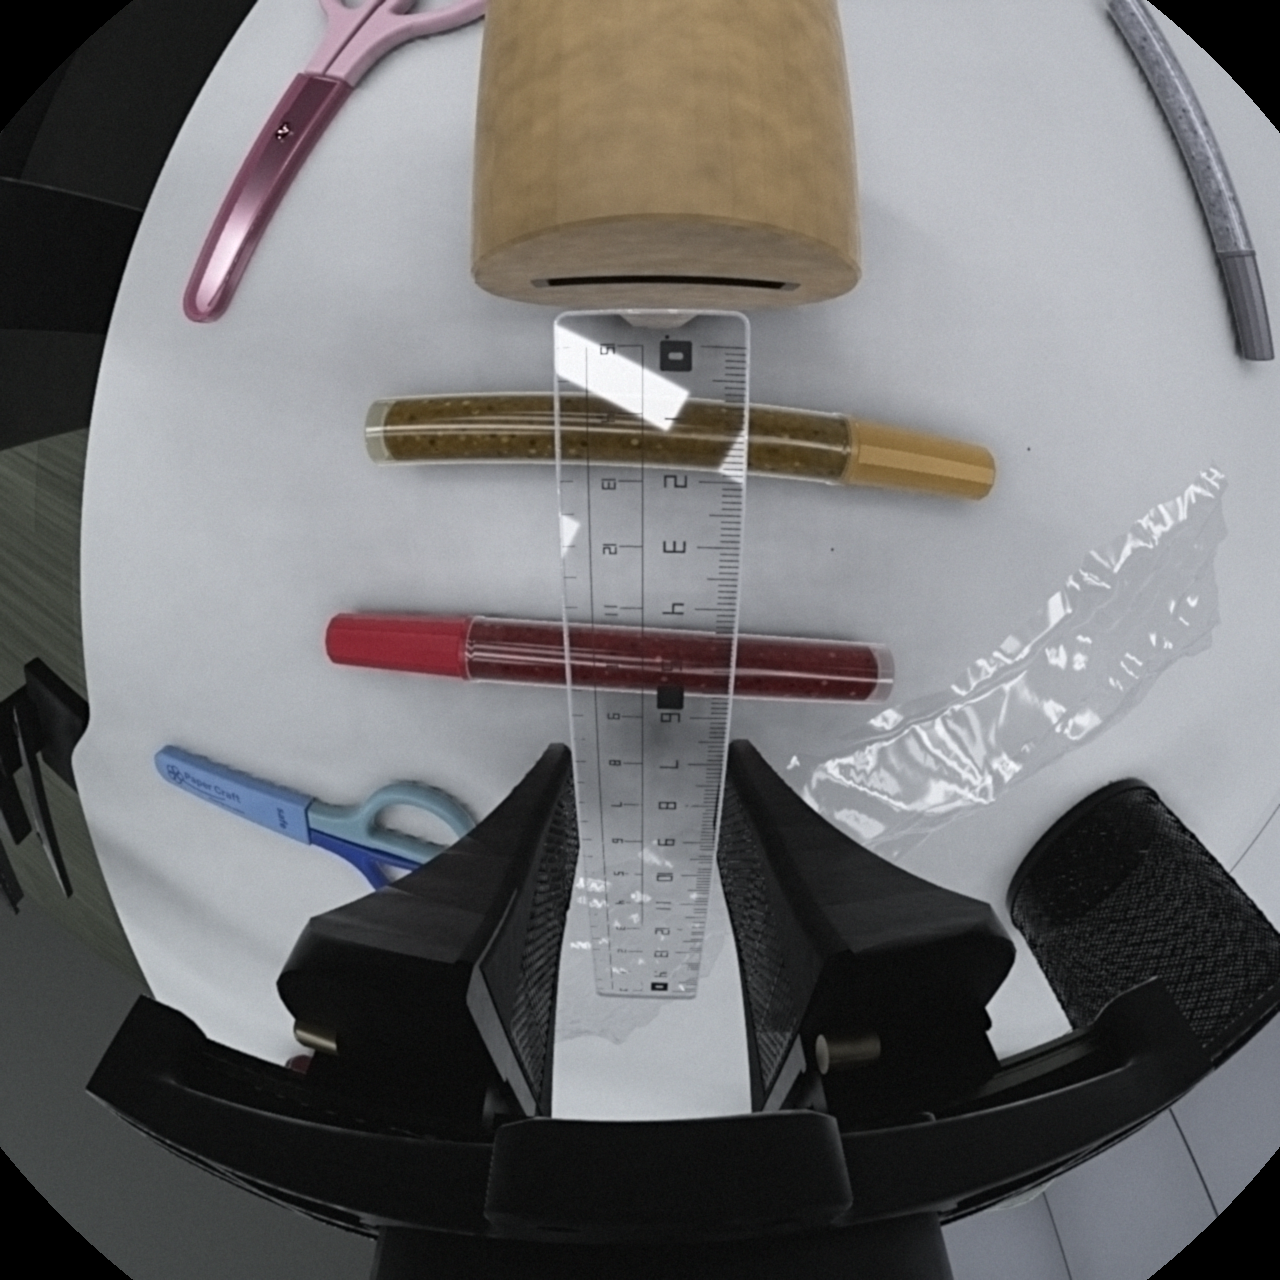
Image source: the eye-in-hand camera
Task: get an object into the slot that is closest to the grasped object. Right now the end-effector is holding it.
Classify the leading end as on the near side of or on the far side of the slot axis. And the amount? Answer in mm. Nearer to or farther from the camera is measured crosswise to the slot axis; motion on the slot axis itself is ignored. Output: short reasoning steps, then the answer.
Leading end at (651, 309), slot at (666, 279)
Gap along the axis ≈ 2.9 mm
Pushed straight in, it lands at (651, 290)
Its miss has a component of 11.0 px to the far side
Scale that way ≈ 1.55 px/mm
Offset = 11.0 / 1.55 = 7.1 mm
So: Far side, 7.1 mm

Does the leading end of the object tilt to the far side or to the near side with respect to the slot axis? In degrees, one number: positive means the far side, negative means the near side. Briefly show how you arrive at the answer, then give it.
If it were straight, the object would be seen about 79° from end-on
It's seen about 80° from end-on
Its rear end leans 80 - 79 = 1° to the far side, so its leading end points to the near side
So: -1

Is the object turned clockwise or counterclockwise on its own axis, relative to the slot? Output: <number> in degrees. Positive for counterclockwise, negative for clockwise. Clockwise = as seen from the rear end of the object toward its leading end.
3

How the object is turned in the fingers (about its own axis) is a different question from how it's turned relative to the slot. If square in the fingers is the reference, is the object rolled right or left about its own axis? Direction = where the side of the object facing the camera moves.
Left

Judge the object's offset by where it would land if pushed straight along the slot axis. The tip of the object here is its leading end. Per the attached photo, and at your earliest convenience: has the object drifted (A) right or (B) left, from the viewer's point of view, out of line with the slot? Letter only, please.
B

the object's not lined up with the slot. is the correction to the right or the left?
to the right

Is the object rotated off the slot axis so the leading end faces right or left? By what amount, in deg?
0°
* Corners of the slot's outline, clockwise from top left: (544, 278), (787, 282), (779, 289), (550, 286)
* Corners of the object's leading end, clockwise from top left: (555, 311), (747, 311), (746, 313), (557, 313)
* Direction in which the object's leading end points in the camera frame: [0.00, -0.91, -0.41]
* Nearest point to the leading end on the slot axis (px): (666, 300)
